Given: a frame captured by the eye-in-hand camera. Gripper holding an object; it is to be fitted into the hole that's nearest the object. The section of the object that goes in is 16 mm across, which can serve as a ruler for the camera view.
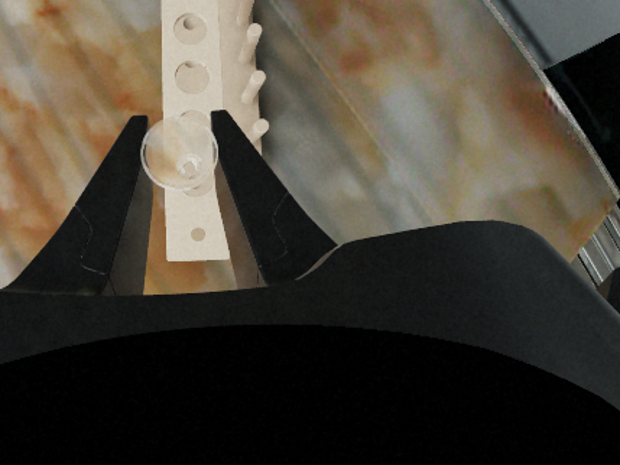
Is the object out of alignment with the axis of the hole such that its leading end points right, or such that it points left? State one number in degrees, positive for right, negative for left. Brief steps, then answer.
Leading end at (190, 166)
50 mm back along its center line: (188, 164)
If it were straight, that would be at (189, 160)
The difference has a component of 1.2 px left
At about 2.26 px/mm, that's 1.2 / 2.26 = 0.5 mm
Its rear end leans asin(0.5 / 50) = 1° that way, so its leading end points right
Final answer: 1
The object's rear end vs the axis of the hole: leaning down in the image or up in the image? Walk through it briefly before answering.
Leading end at (190, 166)
50 mm back along its center line: (188, 164)
If it were straight, that would be at (189, 160)
The difference has a component of 3.9 px down in the image
At about 2.21 px/mm, that's 3.9 / 2.21 = 1.8 mm
Its rear end leans asin(1.8 / 50) = 2° that way, so its leading end points up in the image
Final answer: Down
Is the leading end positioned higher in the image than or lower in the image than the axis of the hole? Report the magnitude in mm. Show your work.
Leading end at (190, 166), hole at (195, 178)
Gap along the axis ≈ 3.1 mm
Pushed straight in, it lands at (190, 167)
Its miss has a component of 11.6 px up in the image
Scale that way ≈ 1.81 px/mm
Offset = 11.6 / 1.81 = 6.4 mm
Final answer: Higher, 6.4 mm
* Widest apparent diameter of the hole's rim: 36 px
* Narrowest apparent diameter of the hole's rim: 35 px
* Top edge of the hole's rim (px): (195, 160)
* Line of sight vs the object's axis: 1 deg
